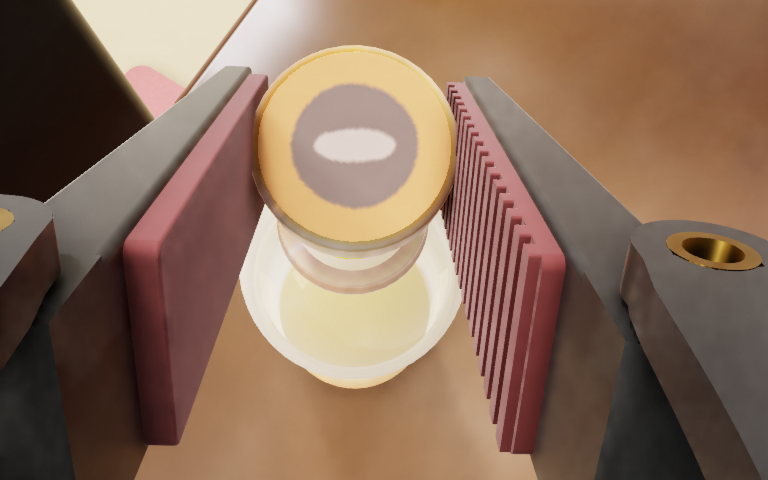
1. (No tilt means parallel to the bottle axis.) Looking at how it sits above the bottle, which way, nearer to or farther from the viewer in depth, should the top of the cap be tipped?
Away from the viewer
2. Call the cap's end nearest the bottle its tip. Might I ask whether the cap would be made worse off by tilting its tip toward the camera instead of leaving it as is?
No
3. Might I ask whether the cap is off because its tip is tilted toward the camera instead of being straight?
No
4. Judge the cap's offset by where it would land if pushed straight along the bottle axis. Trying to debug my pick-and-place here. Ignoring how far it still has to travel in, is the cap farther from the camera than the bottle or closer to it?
Closer
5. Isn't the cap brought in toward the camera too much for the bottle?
Yes
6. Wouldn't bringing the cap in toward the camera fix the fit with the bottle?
No
